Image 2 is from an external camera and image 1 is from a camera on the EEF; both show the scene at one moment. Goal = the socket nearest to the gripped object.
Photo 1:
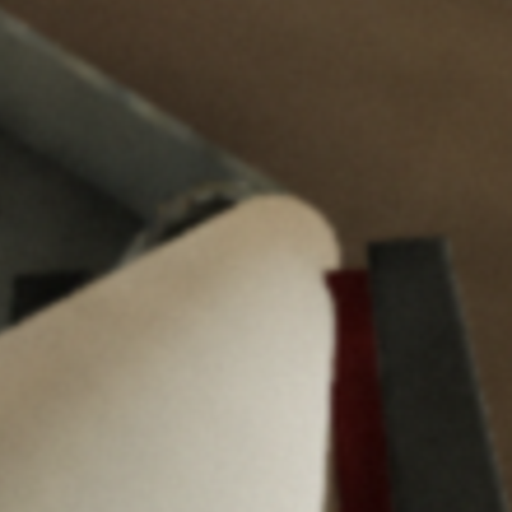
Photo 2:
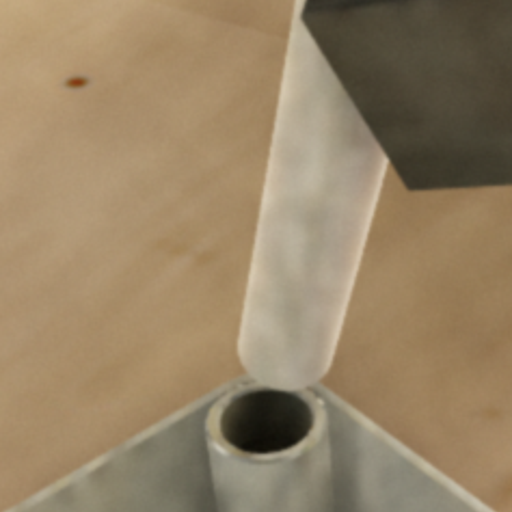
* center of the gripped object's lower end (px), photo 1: [273, 259]
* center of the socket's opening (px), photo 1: [223, 256]
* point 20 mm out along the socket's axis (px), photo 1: [270, 205]
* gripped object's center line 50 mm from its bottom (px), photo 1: [250, 295]
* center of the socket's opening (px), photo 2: [265, 419]
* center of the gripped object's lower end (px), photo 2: [285, 350]
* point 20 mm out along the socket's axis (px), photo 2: [252, 300]
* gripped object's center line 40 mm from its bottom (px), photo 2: [327, 161]
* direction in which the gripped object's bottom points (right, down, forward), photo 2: [-0.05, 0.49, 0.87]
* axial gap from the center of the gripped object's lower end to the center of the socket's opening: 10 mm
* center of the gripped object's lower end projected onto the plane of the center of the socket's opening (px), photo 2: [290, 410]
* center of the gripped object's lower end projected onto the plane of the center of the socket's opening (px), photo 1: [249, 283]
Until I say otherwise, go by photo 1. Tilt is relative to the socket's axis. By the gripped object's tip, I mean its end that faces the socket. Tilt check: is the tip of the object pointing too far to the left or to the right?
right
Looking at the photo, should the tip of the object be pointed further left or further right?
It should be pointed further left.
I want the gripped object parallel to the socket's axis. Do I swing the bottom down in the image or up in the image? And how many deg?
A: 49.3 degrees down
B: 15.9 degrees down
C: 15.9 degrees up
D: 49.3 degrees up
B
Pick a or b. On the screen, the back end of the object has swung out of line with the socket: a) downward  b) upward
a
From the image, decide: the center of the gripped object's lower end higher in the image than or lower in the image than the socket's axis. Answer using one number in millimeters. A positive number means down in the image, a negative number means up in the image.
3
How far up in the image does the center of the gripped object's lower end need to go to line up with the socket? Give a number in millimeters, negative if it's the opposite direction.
3
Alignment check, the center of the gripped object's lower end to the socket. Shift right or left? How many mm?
left, 2 mm
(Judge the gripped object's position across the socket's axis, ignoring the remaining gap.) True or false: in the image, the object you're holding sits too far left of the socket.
False
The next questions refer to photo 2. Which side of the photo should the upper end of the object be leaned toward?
The left.
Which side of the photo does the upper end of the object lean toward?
The right.
